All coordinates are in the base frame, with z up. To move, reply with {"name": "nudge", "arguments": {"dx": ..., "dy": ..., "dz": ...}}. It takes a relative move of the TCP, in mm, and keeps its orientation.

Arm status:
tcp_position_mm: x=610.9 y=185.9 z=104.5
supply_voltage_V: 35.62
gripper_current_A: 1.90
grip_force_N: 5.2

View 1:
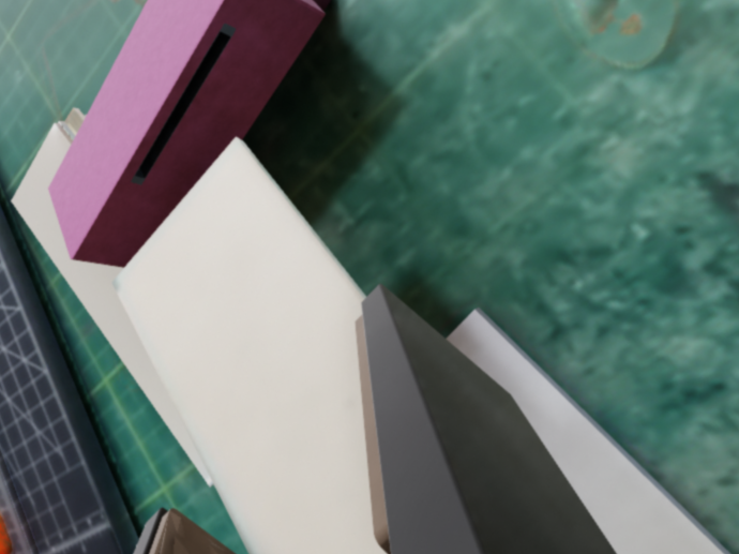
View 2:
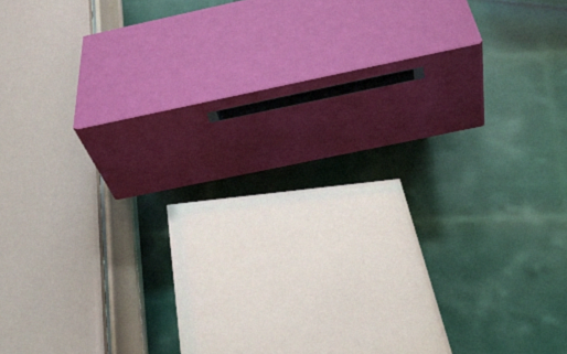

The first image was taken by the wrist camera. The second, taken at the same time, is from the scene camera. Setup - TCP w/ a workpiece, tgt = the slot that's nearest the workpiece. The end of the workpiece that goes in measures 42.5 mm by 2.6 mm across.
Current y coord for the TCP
185.9 mm
